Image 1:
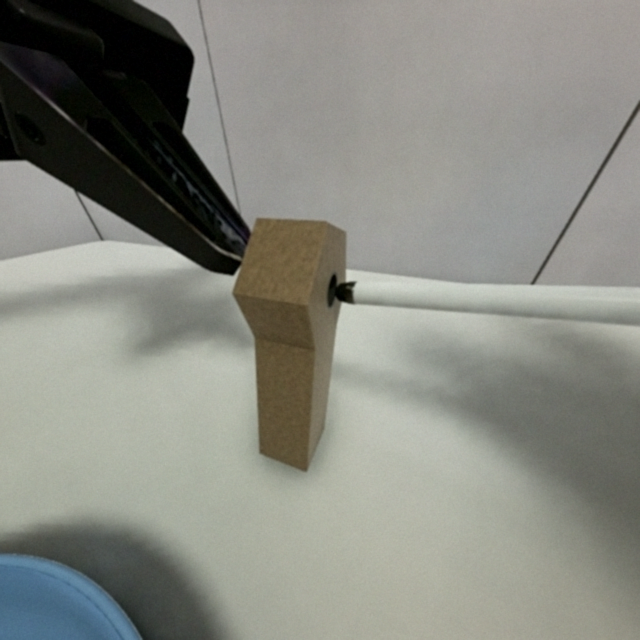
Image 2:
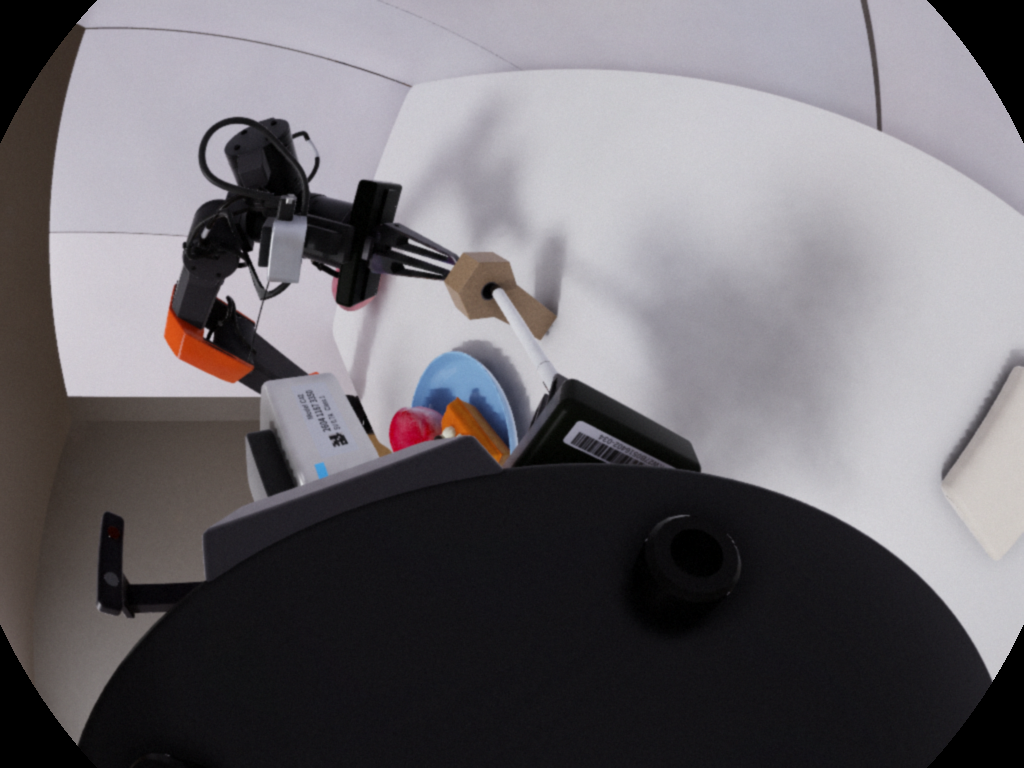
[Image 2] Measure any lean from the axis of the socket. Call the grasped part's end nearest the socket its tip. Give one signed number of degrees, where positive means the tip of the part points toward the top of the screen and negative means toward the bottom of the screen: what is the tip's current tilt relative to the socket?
12
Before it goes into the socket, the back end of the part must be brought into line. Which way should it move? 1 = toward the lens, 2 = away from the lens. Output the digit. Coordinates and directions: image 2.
2
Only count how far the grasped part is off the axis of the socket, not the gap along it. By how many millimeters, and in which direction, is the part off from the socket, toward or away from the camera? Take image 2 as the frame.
1 mm away from the camera
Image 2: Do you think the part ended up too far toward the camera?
No
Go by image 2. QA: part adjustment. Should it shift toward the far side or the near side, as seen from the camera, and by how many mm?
Near side, 1 mm
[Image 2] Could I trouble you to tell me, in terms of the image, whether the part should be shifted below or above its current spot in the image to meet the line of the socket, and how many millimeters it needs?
Below, 4 mm
